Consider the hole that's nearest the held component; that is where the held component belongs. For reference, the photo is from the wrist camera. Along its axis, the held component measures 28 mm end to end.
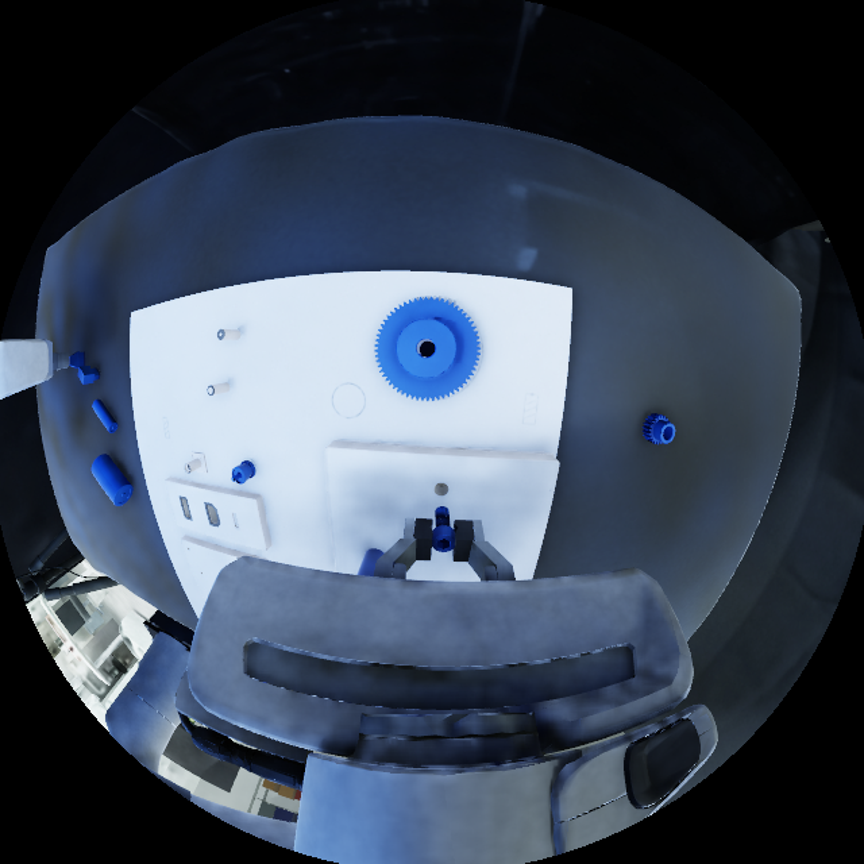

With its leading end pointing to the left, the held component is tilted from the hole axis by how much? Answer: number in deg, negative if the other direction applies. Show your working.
Leading end at [442, 510]
20 mm back along its center line: [442, 533]
If it were straight, that would be at [441, 528]
The difference has a component of 0.6 px to the right
At about 1.87 px/mm, that's 0.6 / 1.87 = 0.3 mm
Its back end leans asin(0.3 / 20) = 1° that way, so its leading end points to the left
Answer: 1
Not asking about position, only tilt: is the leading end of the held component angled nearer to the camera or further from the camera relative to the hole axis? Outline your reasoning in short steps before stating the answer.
If it were straight, the held component would be seen about 29° from end-on
It's seen about 39° from end-on
Its back end leans 39 - 29 = 10° further from the camera, so its leading end points nearer to the camera
Answer: Nearer
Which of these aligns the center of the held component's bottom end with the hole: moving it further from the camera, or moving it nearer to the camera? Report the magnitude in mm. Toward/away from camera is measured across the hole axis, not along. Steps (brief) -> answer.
Leading end at [442, 510], hole at [441, 489]
Gap along the axis ≈ 14.9 mm
Pushed straight in, it lands at [442, 499]
Its miss has a component of 10.2 px further from the camera
Scale that way ≈ 1.42 px/mm
Offset = 10.2 / 1.42 = 7.2 mm
Answer: 7.2 mm nearer
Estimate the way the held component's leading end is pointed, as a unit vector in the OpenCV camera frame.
[0.01, -0.40, 0.92]
